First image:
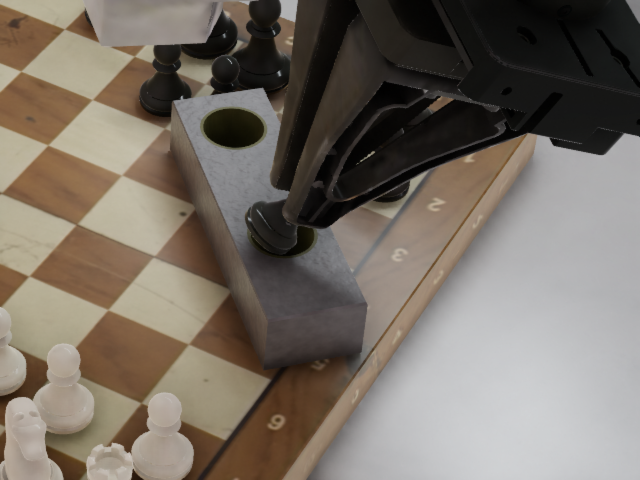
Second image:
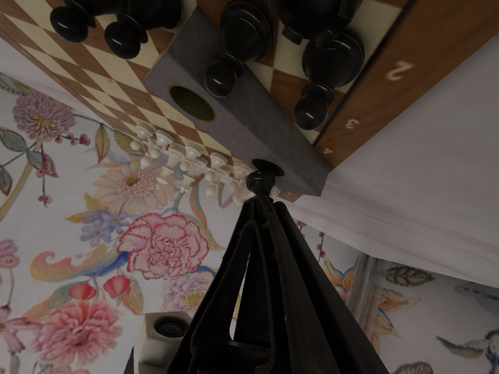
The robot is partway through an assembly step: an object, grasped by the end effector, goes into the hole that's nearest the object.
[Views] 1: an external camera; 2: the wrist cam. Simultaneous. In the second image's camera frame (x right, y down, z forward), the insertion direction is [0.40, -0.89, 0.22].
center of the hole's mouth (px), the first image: [282, 234]
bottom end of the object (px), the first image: [265, 232]
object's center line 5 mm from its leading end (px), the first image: [278, 221]
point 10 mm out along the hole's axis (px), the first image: [284, 206]
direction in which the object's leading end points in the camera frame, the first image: [-0.66, 0.60, 0.45]
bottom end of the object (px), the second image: [259, 178]
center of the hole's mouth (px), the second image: [267, 168]
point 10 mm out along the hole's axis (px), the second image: [260, 185]
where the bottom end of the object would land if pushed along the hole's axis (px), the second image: [263, 170]
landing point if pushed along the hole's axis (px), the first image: [264, 245]
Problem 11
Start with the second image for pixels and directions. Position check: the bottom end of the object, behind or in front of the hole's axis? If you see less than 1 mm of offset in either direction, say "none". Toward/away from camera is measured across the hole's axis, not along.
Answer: behind
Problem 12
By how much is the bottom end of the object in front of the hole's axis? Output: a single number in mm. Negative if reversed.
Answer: -6.7
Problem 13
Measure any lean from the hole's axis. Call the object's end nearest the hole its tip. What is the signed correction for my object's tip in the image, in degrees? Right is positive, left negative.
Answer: 29°
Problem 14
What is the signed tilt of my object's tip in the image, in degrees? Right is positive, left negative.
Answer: -29°
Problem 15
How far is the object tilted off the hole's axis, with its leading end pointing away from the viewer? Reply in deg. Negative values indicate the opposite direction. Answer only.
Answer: 25
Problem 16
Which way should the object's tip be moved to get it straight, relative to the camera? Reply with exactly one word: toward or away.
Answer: toward
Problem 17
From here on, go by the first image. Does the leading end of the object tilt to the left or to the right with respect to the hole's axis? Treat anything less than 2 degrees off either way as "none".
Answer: left
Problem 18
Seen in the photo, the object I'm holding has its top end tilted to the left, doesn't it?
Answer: No
